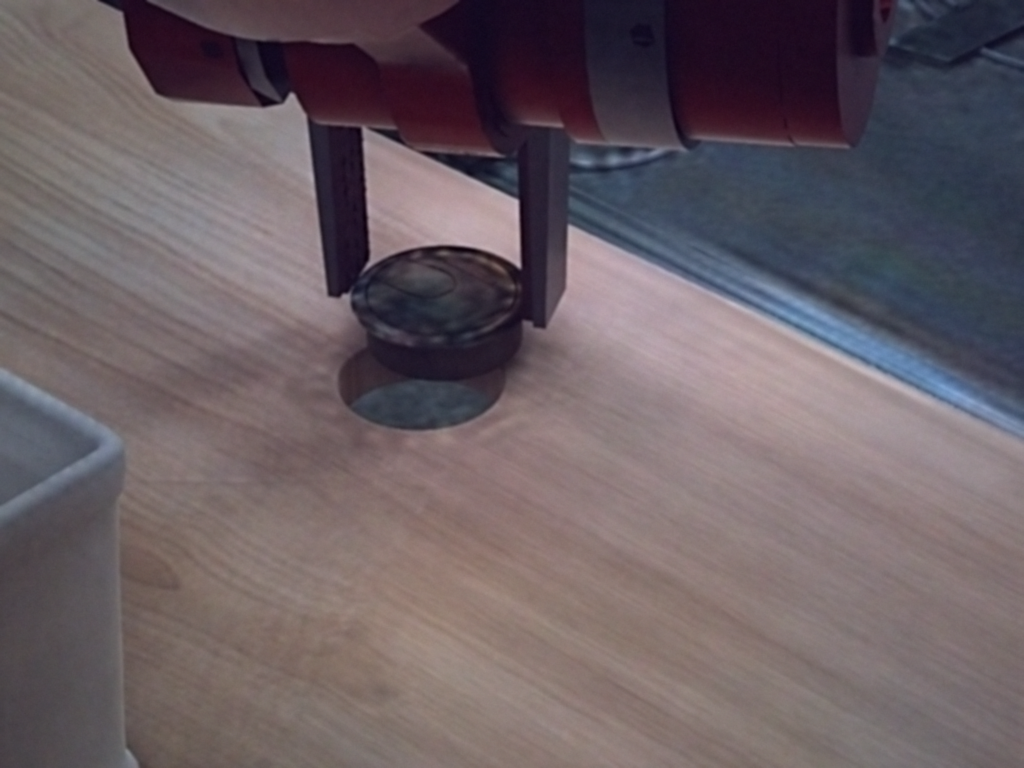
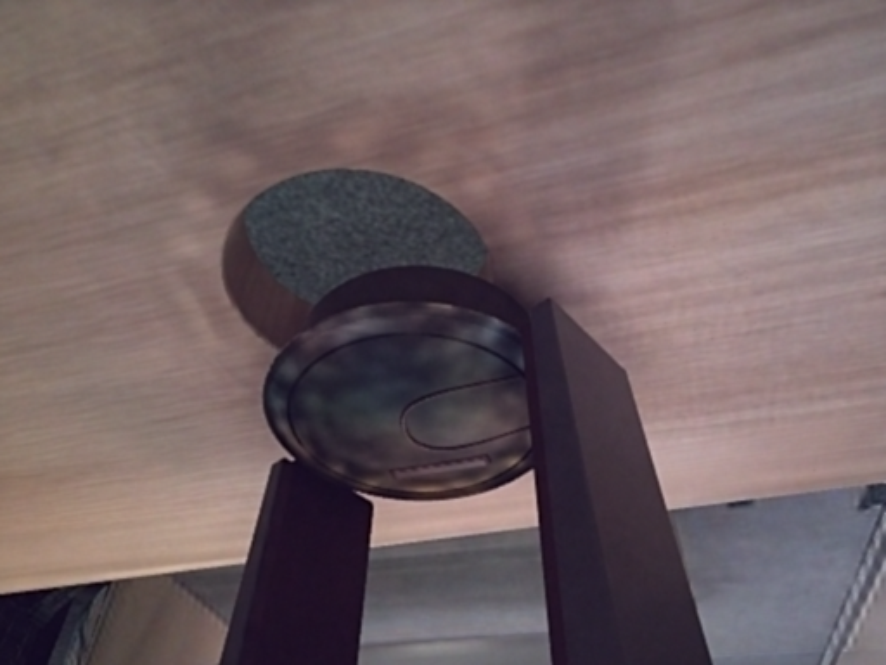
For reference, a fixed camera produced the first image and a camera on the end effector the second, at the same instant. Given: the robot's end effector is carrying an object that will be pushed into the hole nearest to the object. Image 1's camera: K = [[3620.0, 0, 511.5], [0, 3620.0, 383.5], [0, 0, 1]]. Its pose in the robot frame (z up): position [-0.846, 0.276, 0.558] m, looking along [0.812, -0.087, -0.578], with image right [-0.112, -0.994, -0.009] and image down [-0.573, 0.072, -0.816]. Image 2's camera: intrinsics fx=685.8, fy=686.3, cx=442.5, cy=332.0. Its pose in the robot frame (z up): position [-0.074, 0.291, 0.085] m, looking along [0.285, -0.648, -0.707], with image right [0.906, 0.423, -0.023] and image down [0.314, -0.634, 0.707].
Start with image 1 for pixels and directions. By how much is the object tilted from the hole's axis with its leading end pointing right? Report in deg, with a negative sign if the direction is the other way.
1
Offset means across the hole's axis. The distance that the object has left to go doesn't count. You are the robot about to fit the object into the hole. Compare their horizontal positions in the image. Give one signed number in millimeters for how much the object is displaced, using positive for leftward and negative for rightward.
-7 mm
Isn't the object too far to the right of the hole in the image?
Yes
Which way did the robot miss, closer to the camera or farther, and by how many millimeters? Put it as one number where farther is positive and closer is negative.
+15 mm
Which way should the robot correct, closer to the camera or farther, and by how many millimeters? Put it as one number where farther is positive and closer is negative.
-15 mm
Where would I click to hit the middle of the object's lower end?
(444, 337)
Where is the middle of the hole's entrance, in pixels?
(421, 380)
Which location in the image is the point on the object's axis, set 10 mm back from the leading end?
(443, 306)
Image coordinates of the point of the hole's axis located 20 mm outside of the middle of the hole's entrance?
(419, 318)
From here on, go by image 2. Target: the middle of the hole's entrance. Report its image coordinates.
(359, 287)
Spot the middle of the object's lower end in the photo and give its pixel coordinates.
(420, 358)
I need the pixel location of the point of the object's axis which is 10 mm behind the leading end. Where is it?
(418, 401)
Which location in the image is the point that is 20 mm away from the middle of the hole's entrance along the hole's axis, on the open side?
(344, 378)
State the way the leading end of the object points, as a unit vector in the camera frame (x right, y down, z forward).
[0.01, -0.70, 0.71]
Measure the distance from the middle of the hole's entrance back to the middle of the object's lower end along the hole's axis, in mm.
3
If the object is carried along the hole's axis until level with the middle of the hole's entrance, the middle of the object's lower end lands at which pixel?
(421, 344)
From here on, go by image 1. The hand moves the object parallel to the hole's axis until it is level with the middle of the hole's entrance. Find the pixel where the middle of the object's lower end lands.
(445, 347)
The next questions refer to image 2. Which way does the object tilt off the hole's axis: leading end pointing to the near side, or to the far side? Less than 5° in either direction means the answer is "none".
none
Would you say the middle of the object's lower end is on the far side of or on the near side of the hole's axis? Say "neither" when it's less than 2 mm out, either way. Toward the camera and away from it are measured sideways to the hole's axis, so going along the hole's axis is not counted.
far side
